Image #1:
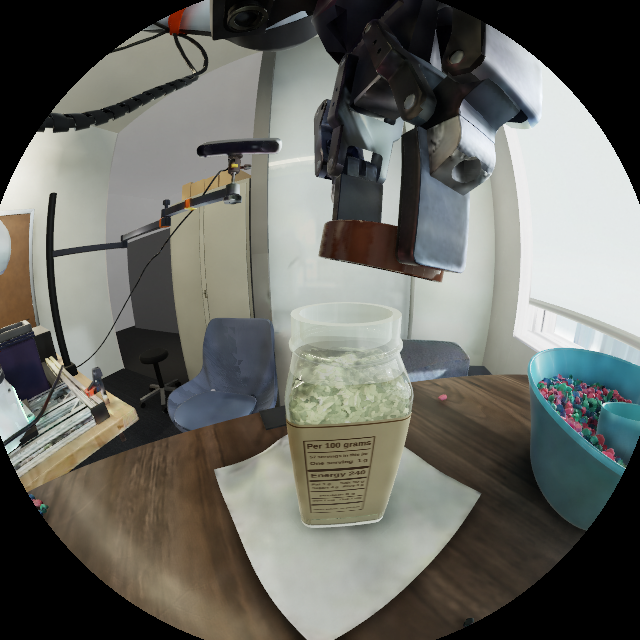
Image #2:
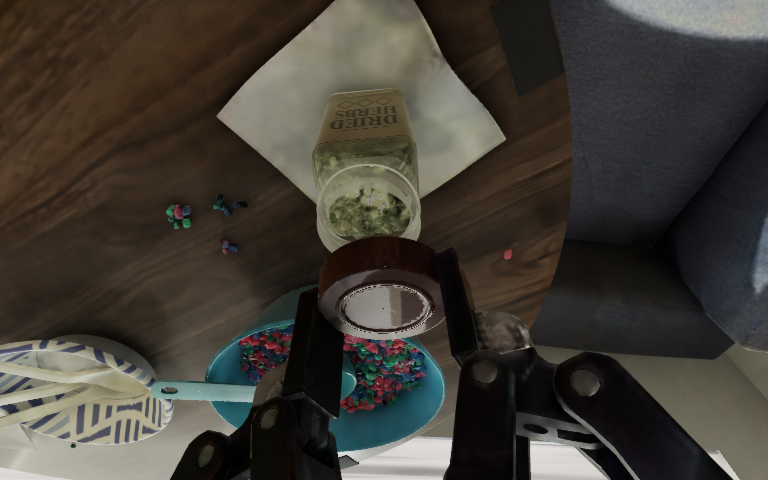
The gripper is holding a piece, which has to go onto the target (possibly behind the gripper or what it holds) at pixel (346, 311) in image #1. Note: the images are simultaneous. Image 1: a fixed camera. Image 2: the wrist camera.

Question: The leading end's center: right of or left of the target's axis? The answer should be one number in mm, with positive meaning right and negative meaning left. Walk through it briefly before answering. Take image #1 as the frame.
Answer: Leading end at (380, 269), target at (346, 311)
Gap along the axis ≈ 14.2 mm
Pushed straight on, it lands at (379, 308)
Its miss has a component of 33.2 px right
Scale that way ≈ 2.84 px/mm
Offset = 33.2 / 2.84 = 11.7 mm
So: +11.7

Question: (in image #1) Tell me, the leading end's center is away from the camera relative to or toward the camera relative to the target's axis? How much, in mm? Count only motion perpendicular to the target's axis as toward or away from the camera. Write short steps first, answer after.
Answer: Image #1: leading end at (380, 269), target at (346, 311)
Image #2: leading end at (384, 278), target at (368, 227)
Let g be the gap along the axis, d the offset away from image #1's camera, and s the offset to the right in image #1
s ≈ 11.7 mm
In image #1 it looks 15.1 mm out along the axis: 0.98 g + 0.21 d - 0.02 s = 15.1
In image #2 it looks 5.4 mm across the axis (right is positive): 1.0 d - 0.09 s = 5.4
Solving: g = 14.3 mm, d = 6.5 mm
So: 6.5 mm away
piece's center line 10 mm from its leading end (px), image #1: (385, 241)
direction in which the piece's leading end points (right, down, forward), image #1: [-0.16, 0.95, 0.25]
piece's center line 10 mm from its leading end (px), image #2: (384, 303)
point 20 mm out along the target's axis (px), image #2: (368, 262)
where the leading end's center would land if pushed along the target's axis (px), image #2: (383, 253)
